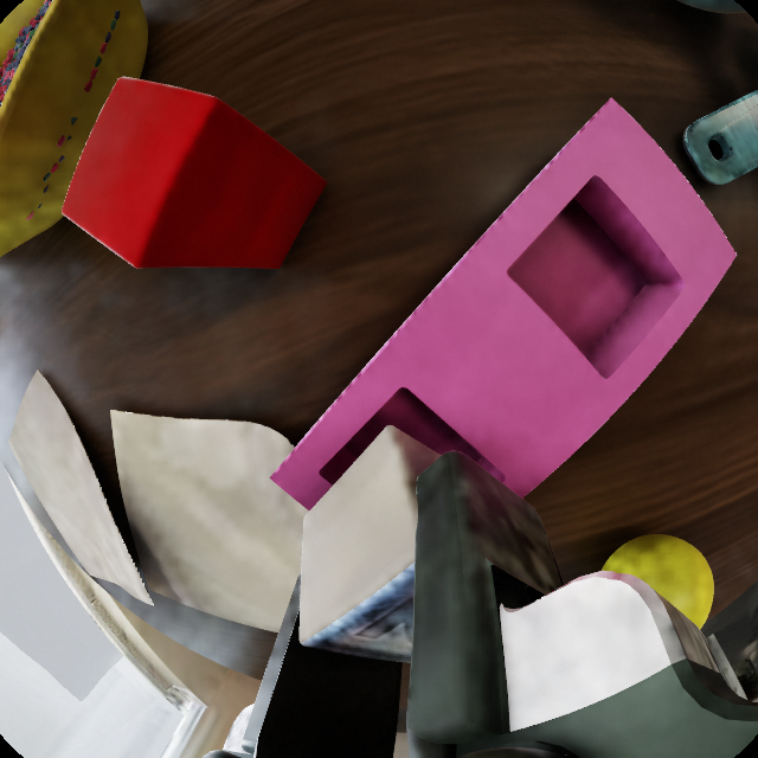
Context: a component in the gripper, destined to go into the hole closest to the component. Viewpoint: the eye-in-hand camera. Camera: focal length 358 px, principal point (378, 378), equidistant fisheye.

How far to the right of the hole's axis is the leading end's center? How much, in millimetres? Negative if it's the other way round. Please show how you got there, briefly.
Leading end at (400, 503), hole at (410, 477)
Gap along the axis ≈ 7.1 mm
Pushed straight in, it lands at (403, 484)
Its miss has a component of 5.4 px to the left
Scale that way ≈ 4.65 px/mm
Offset = 5.4 / 4.65 = 1.2 mm
So: -1.2

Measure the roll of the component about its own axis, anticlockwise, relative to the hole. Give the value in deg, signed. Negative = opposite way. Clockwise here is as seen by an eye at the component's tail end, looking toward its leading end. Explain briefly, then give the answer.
Across its leading end, its midline runs from (360, 541) to (446, 456)
Matched to the hole, that would run from (358, 540) to (447, 457)
So it's rolled about 2° anticlockwise
So: 2

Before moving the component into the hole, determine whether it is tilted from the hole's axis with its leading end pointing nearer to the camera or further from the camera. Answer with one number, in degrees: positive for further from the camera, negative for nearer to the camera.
-6

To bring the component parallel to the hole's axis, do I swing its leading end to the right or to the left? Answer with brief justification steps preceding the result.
Leading end at (400, 503)
10 mm back along its center line: (410, 539)
If it were straight, that would be at (393, 534)
The difference has a component of 17.3 px to the right
At about 5.65 px/mm, that's 17.3 / 5.65 = 3.1 mm
Its tail end leans asin(3.1 / 10) = 18° that way, so its leading end points to the left
So: right

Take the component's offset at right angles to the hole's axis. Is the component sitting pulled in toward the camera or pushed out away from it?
Pushed out away from the camera, 2.0 mm.
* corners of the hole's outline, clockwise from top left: (402, 383), (507, 477), (416, 549), (317, 472)
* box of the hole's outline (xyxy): [317, 383, 507, 549]
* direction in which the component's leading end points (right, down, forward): [-0.14, -0.39, 0.91]
